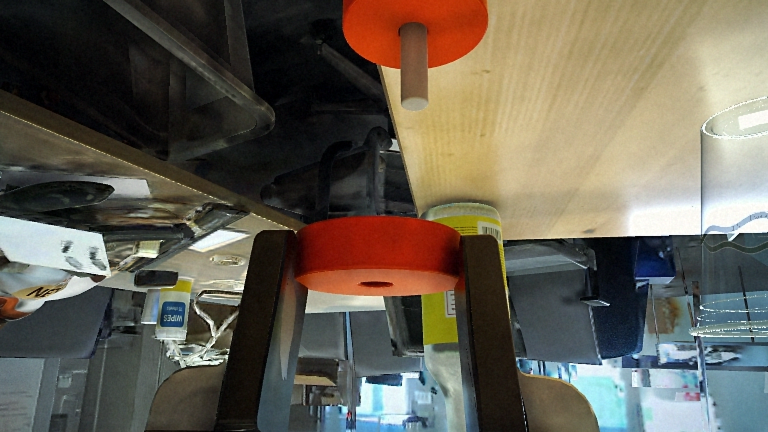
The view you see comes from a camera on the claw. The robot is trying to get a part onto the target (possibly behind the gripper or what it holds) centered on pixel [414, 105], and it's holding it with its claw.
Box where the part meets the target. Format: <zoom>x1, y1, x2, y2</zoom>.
<zoom>130, 0, 460, 330</zoom>
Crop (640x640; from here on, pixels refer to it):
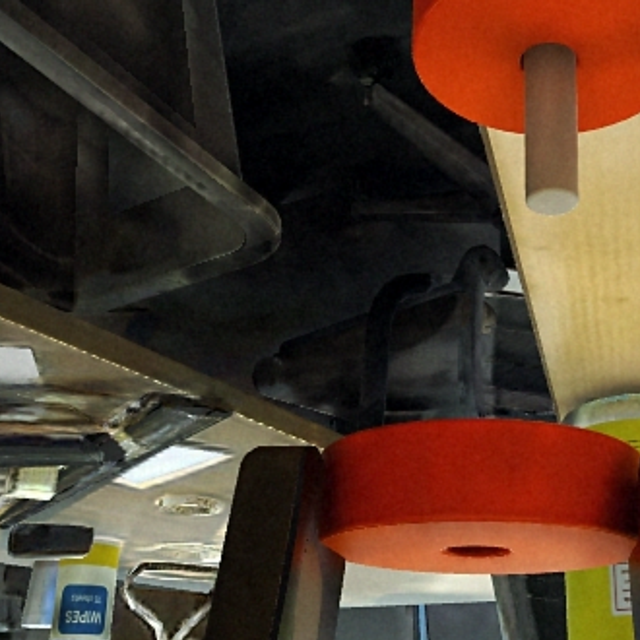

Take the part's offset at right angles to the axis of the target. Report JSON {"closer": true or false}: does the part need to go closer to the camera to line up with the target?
{"closer": false}

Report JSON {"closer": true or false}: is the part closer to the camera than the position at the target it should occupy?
{"closer": true}

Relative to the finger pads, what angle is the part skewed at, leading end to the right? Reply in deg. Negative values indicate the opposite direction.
0

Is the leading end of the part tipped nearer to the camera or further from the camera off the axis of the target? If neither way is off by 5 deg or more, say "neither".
neither

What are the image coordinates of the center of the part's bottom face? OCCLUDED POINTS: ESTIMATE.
[482, 463]

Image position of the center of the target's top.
[552, 204]

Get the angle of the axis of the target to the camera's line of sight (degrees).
62 deg

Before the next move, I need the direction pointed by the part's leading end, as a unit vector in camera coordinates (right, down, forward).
[0.01, -0.96, 0.29]

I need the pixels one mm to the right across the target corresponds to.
8.0

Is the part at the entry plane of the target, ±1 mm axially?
no

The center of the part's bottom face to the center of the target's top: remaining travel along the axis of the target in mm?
34 mm

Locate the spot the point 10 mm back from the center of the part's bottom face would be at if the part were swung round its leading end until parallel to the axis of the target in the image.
[481, 550]

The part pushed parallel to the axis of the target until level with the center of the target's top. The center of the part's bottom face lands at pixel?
[483, 196]

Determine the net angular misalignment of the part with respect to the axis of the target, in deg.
1 deg
